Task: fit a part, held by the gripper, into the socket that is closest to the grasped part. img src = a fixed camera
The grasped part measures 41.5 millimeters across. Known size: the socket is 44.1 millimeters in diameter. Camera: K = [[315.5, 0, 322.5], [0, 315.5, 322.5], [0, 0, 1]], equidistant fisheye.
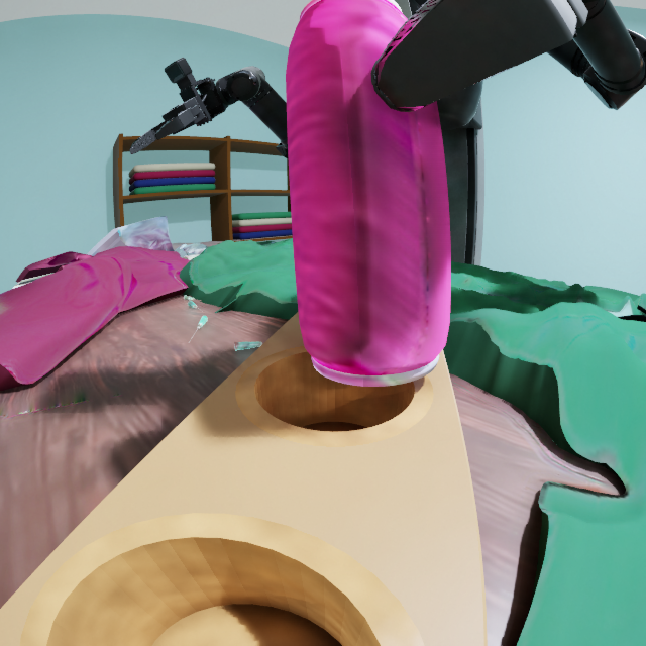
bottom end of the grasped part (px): (375, 357)
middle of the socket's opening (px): (334, 381)
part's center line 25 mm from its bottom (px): (373, 270)
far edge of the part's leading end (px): (372, 337)
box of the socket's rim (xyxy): [254, 349, 414, 431]
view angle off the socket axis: 60°
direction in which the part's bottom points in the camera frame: [0.07, 0.96, 0.27]
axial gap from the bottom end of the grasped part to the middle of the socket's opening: 5 mm
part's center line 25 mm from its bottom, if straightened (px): (379, 271)
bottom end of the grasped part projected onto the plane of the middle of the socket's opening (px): (374, 371)
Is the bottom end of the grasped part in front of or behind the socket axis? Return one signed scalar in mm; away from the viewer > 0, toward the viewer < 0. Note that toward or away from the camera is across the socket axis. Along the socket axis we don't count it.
7
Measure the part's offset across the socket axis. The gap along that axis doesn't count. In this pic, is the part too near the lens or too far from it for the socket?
Too far
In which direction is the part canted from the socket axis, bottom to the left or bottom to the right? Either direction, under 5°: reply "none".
none
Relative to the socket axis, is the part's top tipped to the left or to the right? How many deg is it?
4° left
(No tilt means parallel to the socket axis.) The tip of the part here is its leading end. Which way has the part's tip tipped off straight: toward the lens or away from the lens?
Toward the lens, by 3°.
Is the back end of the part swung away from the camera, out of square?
Yes
